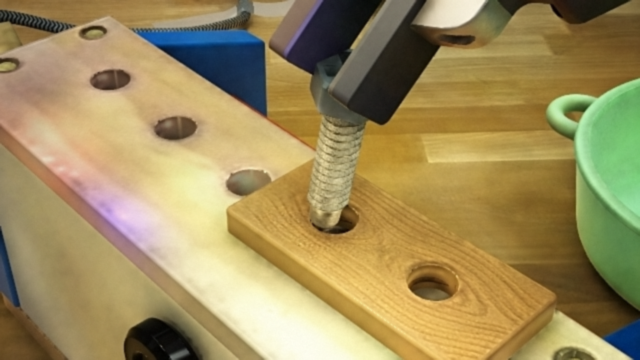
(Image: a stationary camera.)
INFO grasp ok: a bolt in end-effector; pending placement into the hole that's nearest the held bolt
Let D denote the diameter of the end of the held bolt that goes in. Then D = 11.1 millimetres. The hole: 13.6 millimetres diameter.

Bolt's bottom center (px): [323, 218]
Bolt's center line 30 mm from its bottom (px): [340, 135]
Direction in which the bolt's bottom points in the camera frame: [-0.14, 0.74, 0.66]
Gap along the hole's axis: 3 mm
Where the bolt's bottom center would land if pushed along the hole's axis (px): [323, 227]
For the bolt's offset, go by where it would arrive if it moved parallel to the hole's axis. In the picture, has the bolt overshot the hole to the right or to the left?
It has overshot to the left.
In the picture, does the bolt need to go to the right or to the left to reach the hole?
It needs to go to the right.
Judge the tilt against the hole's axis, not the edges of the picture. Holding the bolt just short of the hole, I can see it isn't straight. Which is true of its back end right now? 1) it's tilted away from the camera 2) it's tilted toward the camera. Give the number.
2
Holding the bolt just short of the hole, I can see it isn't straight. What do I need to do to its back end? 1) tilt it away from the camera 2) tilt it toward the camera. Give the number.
1
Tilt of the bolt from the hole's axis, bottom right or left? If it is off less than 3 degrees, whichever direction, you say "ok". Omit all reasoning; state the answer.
Left
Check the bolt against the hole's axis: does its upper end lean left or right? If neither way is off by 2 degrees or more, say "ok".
Right
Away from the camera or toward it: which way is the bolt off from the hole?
toward
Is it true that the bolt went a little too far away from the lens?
No
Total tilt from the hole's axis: 8 degrees
